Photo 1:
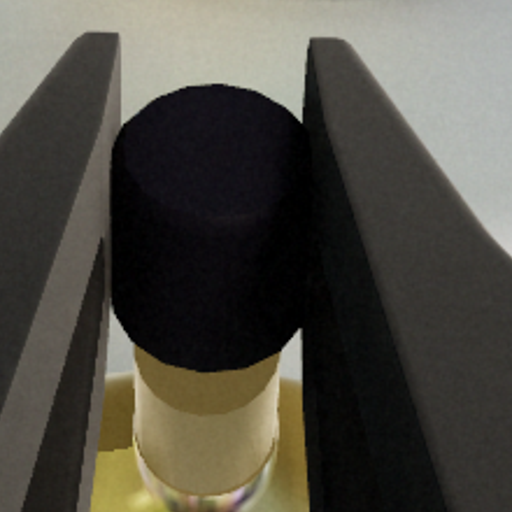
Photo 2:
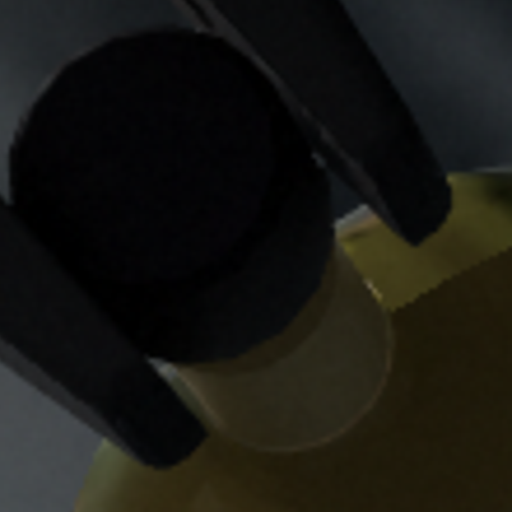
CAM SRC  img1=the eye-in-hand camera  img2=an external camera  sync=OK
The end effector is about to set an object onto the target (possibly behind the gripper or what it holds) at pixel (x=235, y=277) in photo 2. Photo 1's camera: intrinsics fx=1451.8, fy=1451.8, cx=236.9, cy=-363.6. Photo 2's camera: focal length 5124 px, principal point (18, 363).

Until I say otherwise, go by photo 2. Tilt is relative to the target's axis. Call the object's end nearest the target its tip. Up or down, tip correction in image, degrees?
Down 8°
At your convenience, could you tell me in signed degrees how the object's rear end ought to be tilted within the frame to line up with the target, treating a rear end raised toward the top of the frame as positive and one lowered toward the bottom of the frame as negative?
+8°
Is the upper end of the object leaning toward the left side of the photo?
No
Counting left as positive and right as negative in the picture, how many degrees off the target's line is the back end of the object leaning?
-6°
